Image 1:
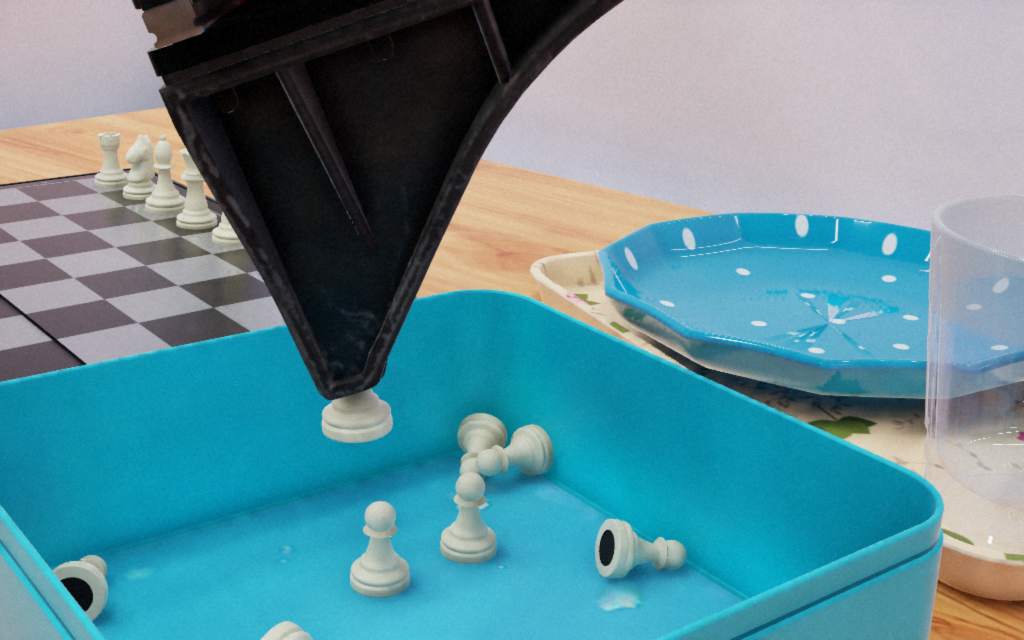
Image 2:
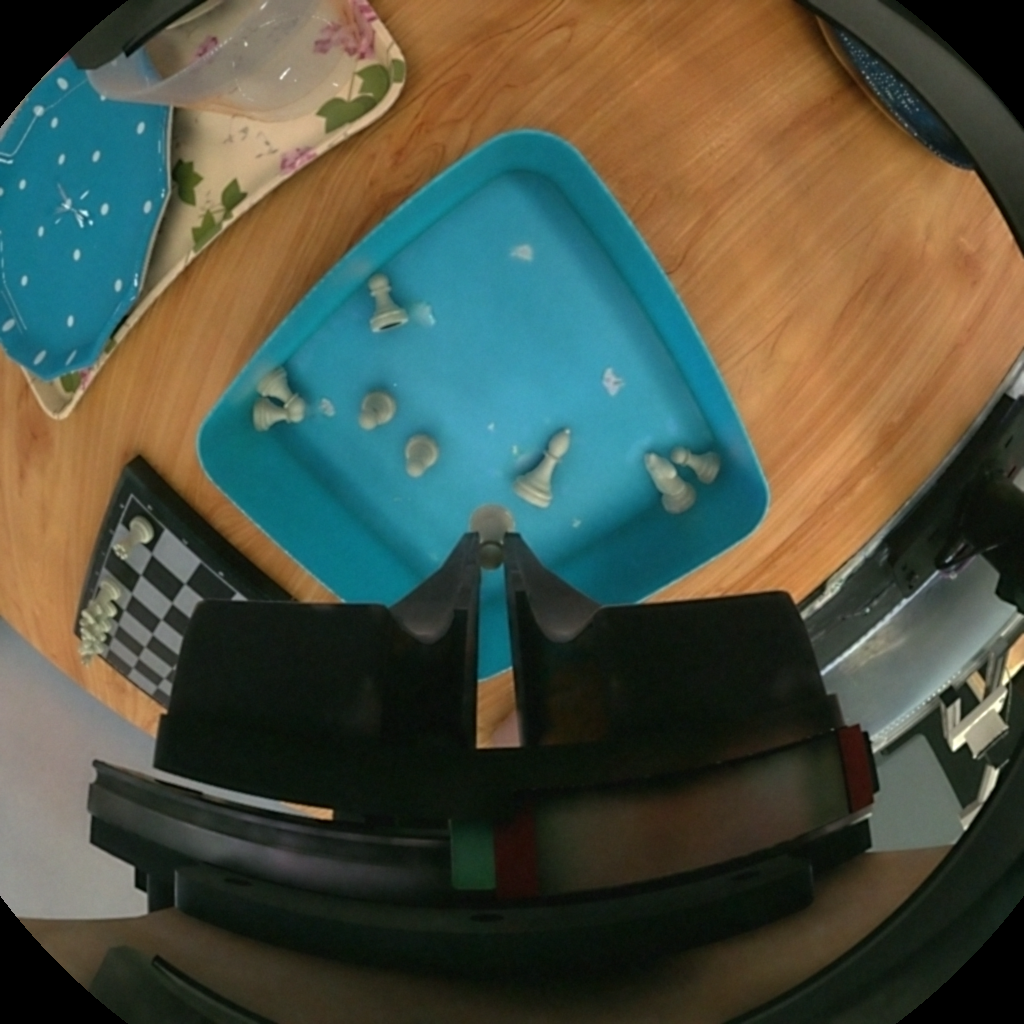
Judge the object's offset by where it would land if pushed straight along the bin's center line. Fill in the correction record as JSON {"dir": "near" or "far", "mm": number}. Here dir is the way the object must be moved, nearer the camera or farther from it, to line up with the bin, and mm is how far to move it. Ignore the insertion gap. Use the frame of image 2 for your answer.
{"dir": "near", "mm": 14.1}
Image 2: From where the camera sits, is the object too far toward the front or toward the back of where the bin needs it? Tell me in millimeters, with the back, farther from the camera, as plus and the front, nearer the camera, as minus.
+14.1 mm
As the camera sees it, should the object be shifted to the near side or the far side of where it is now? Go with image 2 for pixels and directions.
the near side
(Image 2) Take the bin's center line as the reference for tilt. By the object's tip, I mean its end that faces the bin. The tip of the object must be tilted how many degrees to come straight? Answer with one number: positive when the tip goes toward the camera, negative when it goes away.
-3.5°
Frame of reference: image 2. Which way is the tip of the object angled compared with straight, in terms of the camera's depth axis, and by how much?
Toward the camera, 3.5°
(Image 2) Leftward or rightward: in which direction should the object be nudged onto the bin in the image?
Leftward
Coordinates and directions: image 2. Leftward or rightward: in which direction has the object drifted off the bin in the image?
Rightward
